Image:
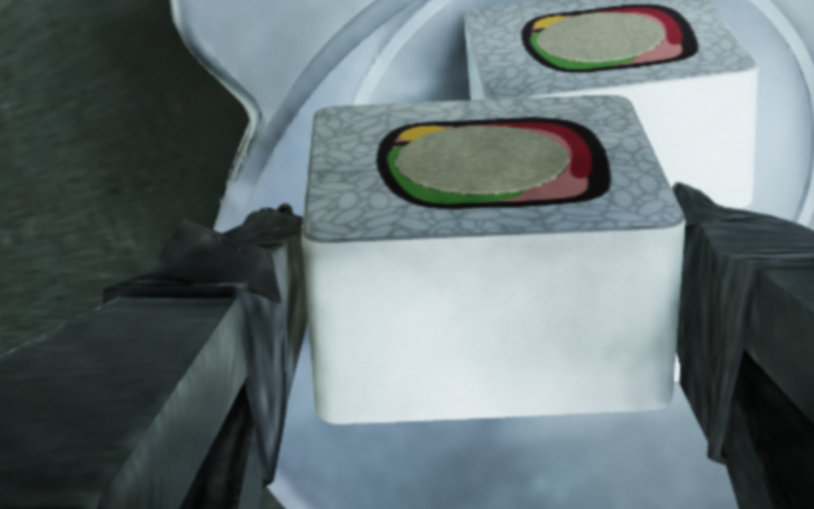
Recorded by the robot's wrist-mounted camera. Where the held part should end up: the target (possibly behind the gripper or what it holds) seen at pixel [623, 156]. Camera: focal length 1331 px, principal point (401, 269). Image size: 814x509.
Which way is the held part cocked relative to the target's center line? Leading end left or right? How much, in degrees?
right, 1 deg

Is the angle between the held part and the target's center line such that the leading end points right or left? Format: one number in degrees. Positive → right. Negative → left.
1

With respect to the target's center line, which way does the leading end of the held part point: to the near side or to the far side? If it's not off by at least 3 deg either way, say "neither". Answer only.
far side

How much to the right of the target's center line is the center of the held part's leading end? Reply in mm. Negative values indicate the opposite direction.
-22.2

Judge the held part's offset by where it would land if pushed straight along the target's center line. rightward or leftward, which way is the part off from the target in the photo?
leftward
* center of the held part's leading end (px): (466, 197)
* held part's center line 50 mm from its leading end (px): (498, 397)
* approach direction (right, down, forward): [-0.05, -0.52, 0.85]
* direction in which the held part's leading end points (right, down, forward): [-0.02, -0.46, 0.89]
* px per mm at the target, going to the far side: 6.3
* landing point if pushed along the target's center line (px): (464, 185)
